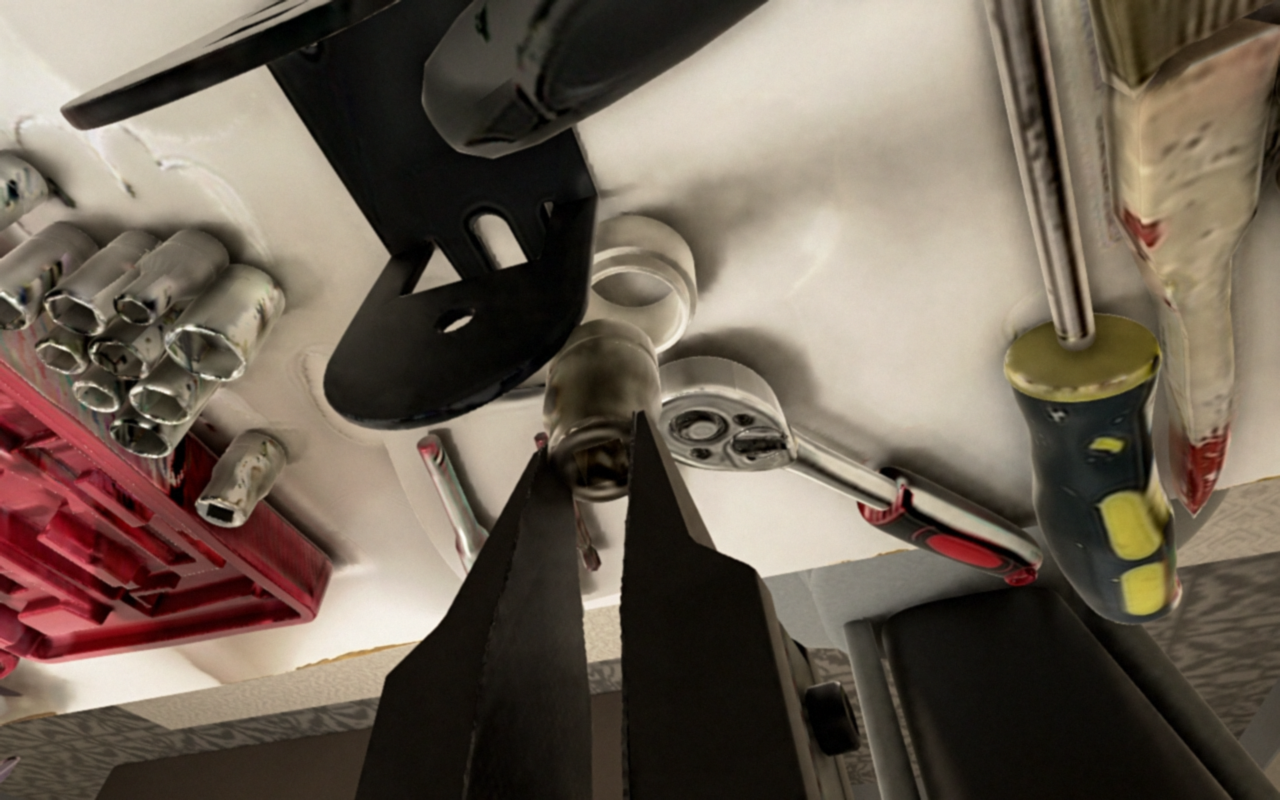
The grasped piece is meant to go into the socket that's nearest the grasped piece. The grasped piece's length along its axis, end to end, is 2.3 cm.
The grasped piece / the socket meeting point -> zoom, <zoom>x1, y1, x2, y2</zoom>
<zoom>390, 100, 820, 530</zoom>
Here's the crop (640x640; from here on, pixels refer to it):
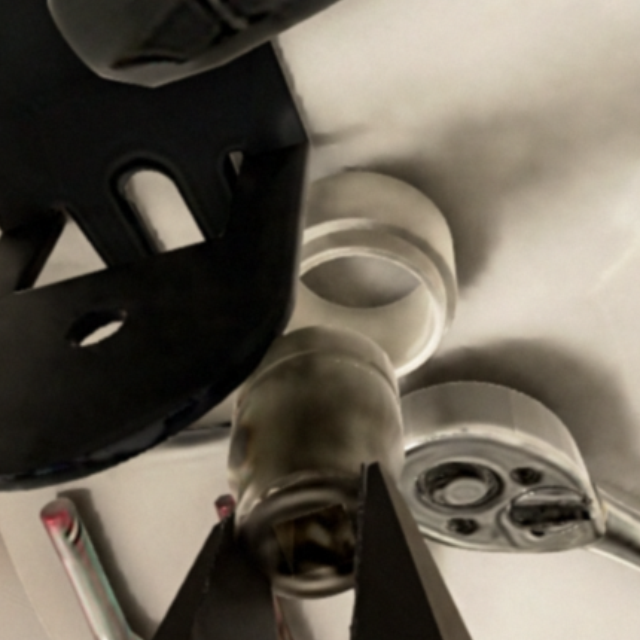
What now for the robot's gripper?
Swing the grasped piece's tail end 4 degrees left, pivoting on its leading end. Shift the grasped piece 4.8 mm right and 8.3 mm away from the camera. Then push it straight in.
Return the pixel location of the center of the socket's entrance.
(359, 318)
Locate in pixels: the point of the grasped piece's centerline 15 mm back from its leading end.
(321, 493)
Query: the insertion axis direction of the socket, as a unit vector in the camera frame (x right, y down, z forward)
[0.00, -0.68, 0.74]
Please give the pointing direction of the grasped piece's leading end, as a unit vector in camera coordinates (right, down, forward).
[-0.07, -0.67, 0.74]
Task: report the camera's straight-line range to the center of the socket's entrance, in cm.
13.2 cm
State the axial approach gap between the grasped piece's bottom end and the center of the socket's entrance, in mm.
27.6 mm
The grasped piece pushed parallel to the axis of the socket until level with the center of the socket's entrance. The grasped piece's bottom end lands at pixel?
(326, 265)
